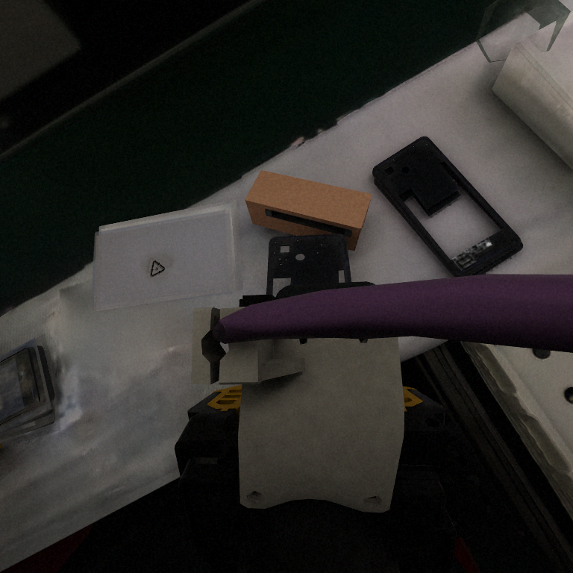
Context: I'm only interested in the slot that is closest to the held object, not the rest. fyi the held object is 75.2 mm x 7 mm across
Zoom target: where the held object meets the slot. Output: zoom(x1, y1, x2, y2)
zoom(230, 190, 370, 330)
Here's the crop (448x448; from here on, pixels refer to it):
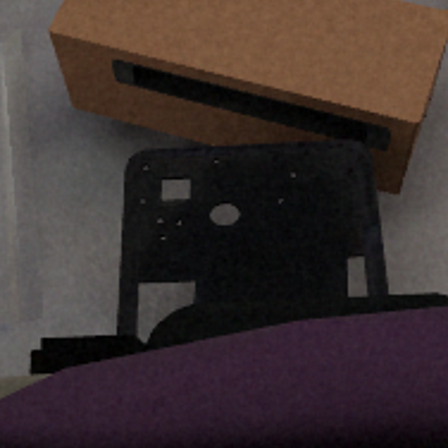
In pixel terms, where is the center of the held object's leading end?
(246, 148)
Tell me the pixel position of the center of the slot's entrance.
(246, 103)
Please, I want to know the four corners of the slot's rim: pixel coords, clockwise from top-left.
(130, 64), (369, 124), (365, 144), (135, 84)
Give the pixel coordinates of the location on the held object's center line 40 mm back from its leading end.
(250, 260)
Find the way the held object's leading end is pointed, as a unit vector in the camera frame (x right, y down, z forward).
[0.01, -0.89, 0.46]
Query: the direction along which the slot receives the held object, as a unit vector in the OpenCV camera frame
[0.36, -0.86, 0.36]
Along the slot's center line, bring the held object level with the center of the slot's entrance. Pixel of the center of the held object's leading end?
(263, 108)
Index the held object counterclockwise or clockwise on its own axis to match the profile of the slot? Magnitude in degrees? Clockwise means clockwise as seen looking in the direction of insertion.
Clockwise, 1.1 degrees
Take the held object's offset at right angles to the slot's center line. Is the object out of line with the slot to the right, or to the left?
right
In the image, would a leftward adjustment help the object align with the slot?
Yes
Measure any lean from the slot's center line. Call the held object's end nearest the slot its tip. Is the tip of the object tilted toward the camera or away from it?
away
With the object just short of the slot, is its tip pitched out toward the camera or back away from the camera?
Back away from the camera
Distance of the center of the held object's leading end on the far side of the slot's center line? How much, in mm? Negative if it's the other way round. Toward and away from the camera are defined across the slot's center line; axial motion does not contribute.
-1.2
